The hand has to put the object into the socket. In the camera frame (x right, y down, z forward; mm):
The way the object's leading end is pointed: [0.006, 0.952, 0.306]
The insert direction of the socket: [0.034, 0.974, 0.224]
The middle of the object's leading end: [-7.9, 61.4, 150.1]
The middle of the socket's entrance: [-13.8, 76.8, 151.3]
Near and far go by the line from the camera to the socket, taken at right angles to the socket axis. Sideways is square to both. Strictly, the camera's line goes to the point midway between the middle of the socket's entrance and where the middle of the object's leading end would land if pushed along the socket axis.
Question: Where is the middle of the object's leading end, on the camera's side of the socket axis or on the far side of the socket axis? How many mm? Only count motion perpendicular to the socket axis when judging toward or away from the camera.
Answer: 1.6 mm to the far side

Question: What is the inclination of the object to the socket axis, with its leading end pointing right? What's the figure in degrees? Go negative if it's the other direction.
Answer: -1

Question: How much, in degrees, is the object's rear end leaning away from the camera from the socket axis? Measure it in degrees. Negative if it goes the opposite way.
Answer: -5

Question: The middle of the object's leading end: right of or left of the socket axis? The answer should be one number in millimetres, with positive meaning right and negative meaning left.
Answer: 6.7
